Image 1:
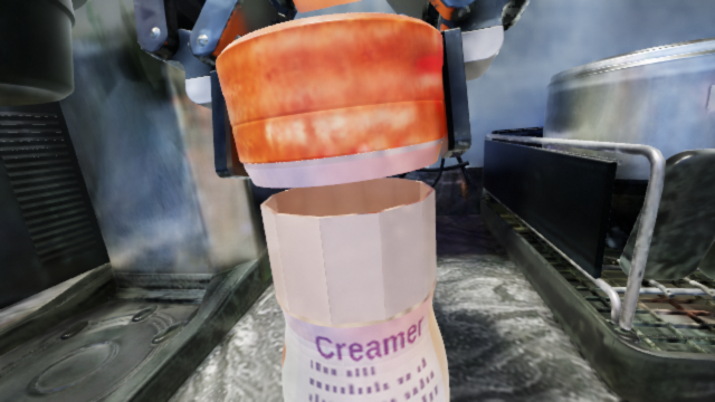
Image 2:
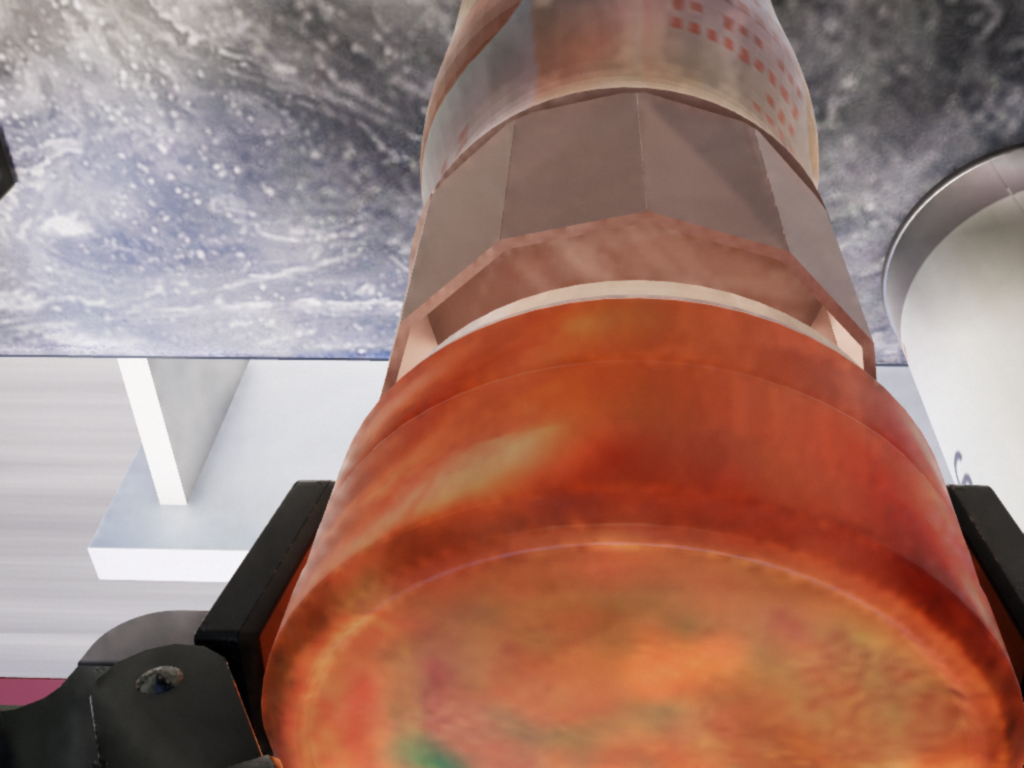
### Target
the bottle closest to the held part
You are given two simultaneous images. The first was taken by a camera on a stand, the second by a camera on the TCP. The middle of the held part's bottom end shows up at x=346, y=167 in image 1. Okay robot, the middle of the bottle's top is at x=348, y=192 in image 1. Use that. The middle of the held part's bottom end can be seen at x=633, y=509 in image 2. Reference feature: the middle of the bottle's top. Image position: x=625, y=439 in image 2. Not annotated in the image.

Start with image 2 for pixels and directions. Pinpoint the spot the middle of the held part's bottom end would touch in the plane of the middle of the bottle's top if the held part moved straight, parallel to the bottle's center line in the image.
x=631, y=456
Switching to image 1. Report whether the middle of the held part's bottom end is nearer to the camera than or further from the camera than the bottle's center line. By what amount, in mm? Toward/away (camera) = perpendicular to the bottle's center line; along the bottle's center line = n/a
Nearer, 3.0 mm
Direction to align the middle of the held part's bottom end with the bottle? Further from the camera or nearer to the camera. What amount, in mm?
Further, 3.0 mm
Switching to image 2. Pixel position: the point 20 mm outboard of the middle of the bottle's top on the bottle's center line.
x=630, y=550
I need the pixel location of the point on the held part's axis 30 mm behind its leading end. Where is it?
x=631, y=713
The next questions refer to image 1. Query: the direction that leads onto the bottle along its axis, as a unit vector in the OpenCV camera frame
[0.08, 0.97, 0.24]
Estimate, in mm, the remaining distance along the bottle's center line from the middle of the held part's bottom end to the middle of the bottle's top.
10.0 mm
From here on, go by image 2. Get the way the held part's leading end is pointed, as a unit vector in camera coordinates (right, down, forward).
[0.09, -0.60, 0.79]
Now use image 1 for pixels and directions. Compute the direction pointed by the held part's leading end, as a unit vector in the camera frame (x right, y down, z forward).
[0.12, 0.96, 0.24]
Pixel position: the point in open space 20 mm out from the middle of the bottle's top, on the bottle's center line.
x=343, y=139
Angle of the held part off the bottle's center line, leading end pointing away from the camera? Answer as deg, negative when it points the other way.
-0.3
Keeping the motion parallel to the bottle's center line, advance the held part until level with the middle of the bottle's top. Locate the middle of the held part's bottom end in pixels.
x=348, y=194
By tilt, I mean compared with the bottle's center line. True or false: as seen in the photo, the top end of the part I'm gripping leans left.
True
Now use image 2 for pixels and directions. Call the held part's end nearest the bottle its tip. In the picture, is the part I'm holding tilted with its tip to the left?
No
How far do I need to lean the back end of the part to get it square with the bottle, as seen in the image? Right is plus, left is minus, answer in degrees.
2.3°
